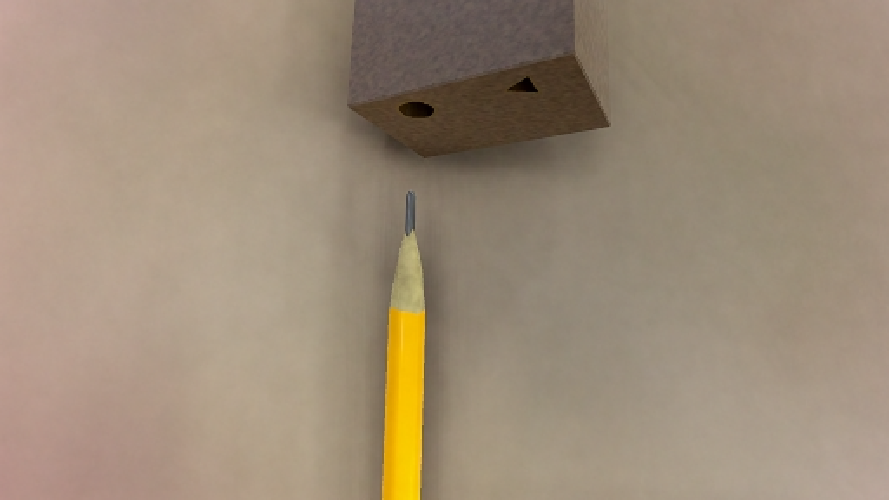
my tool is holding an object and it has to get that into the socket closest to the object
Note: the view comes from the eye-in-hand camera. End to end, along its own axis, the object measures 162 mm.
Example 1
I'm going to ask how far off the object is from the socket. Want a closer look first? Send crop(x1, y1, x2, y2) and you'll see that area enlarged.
crop(260, 50, 560, 350)
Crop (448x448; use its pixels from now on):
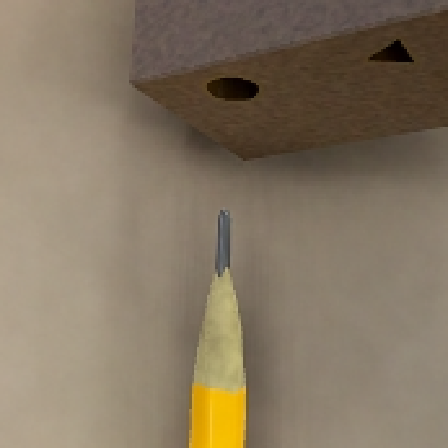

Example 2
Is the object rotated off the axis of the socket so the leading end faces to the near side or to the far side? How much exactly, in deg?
0°

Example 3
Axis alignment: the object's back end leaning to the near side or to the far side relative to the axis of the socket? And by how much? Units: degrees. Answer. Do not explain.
0°

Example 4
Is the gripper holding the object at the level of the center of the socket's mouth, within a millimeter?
no
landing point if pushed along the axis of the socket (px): [229, 112]
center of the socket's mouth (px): [232, 89]

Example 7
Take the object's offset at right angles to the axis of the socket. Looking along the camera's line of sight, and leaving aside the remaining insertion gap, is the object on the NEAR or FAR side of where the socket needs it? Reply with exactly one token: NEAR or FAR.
FAR

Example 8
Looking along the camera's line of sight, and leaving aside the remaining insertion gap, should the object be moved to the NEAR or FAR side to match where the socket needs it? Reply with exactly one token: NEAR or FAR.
NEAR
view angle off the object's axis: 73°
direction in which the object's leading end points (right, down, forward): [0.02, -0.98, 0.18]
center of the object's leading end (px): [224, 209]

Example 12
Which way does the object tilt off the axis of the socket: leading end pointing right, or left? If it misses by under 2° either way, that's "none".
none
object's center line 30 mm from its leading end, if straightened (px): [215, 418]
